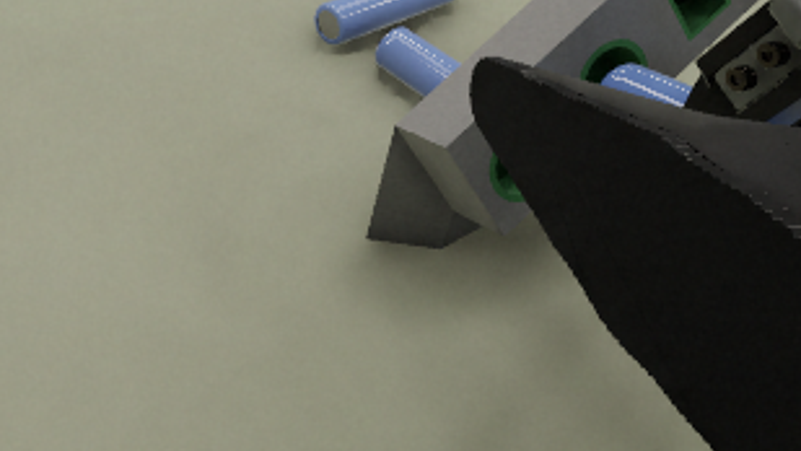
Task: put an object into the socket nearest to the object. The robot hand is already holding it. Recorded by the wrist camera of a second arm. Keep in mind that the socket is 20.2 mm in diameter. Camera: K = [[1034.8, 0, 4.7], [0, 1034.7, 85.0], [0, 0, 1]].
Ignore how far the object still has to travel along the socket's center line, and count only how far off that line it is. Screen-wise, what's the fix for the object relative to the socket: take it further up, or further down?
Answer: Take it further up on the screen.
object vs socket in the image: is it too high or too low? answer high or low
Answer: low
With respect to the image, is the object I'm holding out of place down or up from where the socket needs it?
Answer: down
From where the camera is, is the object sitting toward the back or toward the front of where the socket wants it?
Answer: front
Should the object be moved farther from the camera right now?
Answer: Yes
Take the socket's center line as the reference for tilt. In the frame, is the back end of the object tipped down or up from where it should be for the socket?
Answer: down
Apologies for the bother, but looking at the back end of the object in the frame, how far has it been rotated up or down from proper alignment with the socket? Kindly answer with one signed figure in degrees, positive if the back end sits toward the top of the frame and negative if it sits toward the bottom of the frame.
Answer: -6°
